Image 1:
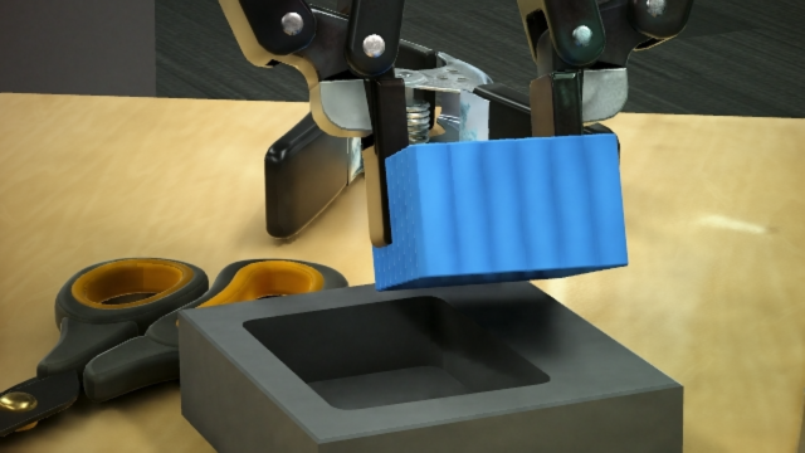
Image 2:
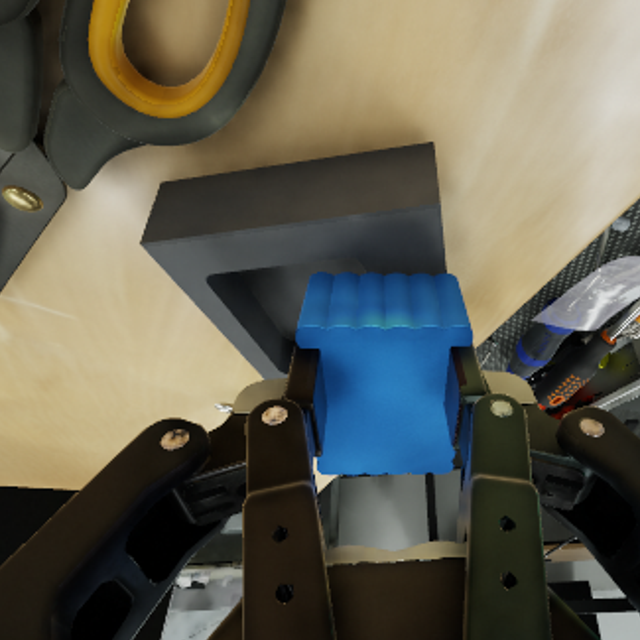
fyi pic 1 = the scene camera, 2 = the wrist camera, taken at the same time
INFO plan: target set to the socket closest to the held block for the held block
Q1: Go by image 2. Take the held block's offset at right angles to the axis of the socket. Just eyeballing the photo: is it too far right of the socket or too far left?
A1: It's too far right.

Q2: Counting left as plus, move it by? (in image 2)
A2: 25 mm

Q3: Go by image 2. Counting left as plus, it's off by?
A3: -25 mm

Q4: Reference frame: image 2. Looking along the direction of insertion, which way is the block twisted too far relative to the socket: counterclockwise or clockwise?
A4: clockwise

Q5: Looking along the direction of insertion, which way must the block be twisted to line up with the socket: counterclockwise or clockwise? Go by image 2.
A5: counterclockwise

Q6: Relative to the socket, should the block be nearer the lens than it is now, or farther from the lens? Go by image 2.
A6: Farther

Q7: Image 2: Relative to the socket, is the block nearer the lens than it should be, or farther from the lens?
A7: Nearer

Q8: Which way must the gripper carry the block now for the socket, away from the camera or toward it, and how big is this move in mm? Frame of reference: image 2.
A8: Away from the camera, 6 mm.

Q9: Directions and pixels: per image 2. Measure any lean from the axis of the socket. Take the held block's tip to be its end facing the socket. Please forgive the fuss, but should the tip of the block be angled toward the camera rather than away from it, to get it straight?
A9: Yes

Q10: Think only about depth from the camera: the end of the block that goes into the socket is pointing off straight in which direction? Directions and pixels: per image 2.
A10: Away from the camera
